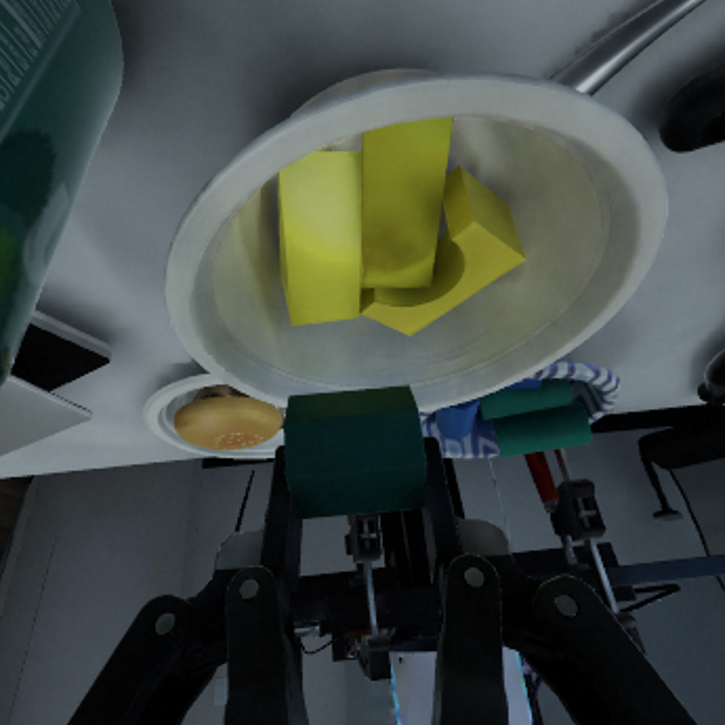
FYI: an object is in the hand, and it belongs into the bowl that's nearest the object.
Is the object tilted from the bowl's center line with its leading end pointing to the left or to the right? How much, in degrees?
Right, 2°
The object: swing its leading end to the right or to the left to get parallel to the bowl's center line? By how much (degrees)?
Left, 2°
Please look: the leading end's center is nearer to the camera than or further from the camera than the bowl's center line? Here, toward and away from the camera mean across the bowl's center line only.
Further
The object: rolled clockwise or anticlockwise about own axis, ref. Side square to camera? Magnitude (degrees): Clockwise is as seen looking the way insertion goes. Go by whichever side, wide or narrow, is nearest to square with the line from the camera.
0°
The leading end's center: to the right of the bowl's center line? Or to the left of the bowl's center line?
Left
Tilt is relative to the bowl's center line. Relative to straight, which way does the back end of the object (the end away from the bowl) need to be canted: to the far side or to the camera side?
Camera side
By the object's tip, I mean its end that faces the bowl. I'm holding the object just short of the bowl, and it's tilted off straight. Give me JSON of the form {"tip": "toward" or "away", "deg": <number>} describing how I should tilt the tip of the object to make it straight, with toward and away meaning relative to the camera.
{"tip": "away", "deg": 10}
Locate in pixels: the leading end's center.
[350, 396]
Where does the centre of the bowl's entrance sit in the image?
[408, 324]
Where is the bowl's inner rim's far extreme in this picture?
[410, 406]
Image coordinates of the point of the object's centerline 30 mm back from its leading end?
[357, 487]
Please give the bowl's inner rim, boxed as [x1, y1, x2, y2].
[194, 120, 637, 408]
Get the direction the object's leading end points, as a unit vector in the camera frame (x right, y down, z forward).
[-0.08, -0.93, 0.35]
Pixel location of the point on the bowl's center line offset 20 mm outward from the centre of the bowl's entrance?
[418, 374]
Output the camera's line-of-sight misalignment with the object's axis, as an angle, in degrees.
74°
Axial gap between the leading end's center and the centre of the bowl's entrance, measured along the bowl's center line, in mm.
20.2 mm
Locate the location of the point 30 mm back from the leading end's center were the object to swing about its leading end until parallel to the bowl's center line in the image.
[358, 484]
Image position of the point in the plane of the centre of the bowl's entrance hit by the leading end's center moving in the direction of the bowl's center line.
[345, 347]
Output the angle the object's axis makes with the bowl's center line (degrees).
10°
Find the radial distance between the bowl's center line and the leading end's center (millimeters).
25.1 mm
